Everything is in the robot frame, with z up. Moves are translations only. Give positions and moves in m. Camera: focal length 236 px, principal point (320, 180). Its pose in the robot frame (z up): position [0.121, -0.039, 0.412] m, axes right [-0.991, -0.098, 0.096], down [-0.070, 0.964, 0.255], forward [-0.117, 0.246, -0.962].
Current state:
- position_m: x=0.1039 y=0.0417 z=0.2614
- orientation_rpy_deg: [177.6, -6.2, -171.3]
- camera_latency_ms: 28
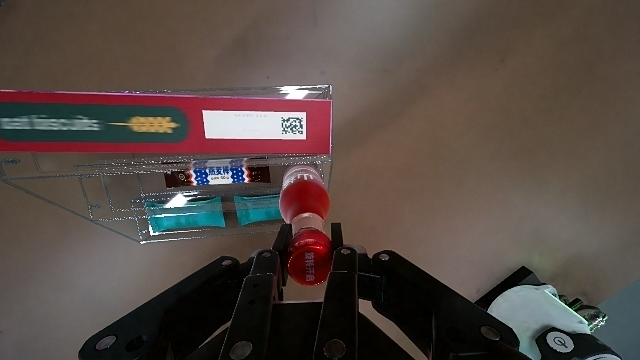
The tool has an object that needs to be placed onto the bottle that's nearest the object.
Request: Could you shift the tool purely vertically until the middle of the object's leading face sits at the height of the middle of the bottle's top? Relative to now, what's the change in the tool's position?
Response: x=0.0000 y=0.0000 z=-0.0178

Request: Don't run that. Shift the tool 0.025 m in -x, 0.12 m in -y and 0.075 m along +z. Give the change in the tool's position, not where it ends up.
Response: x=-0.0250 y=-0.1200 z=0.0750
